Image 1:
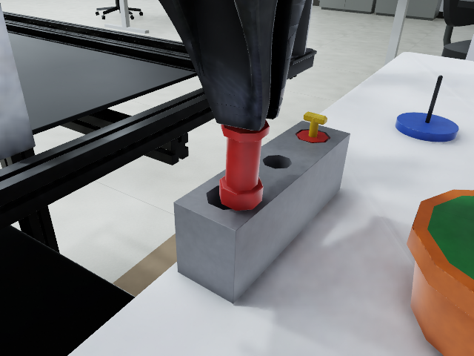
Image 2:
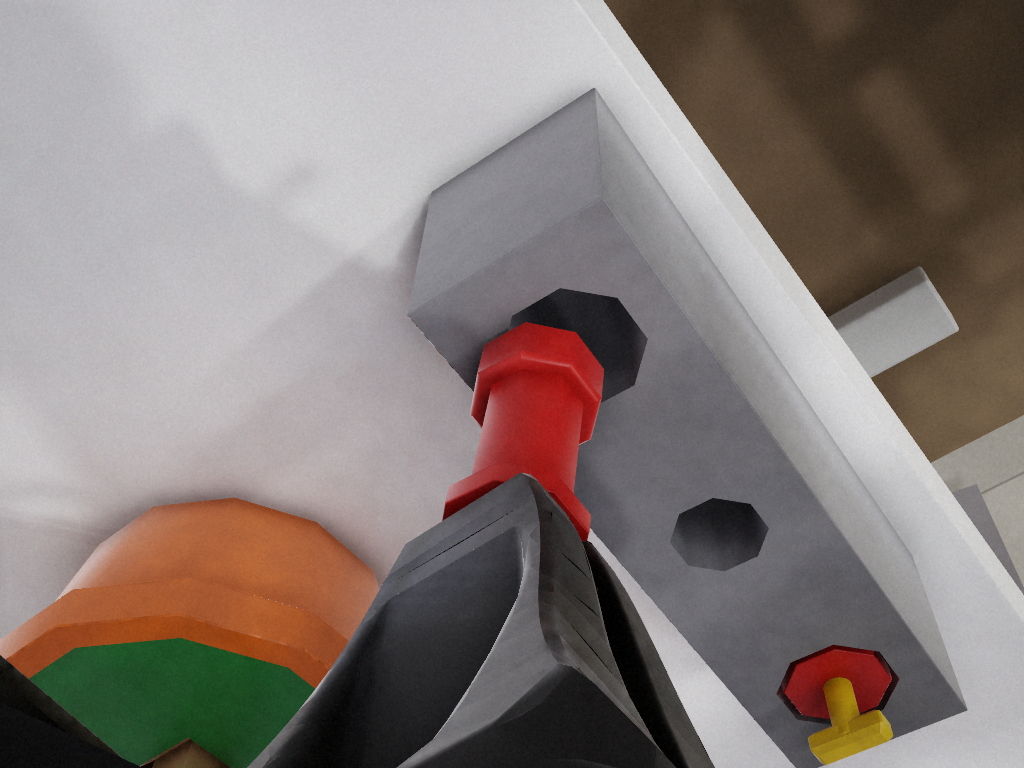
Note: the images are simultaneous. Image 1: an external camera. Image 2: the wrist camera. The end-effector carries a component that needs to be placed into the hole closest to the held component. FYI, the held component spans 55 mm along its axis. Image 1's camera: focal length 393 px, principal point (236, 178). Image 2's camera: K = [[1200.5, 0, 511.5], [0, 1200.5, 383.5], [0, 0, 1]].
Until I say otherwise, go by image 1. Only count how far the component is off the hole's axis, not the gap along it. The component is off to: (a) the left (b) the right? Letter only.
b
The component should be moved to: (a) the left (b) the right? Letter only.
a
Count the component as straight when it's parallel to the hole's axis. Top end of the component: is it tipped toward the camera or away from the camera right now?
toward
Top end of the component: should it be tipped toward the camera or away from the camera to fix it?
away
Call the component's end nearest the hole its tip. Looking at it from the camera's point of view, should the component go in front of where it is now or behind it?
behind
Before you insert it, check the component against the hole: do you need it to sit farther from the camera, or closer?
Farther
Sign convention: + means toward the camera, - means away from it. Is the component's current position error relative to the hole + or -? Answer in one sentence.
The error is +.
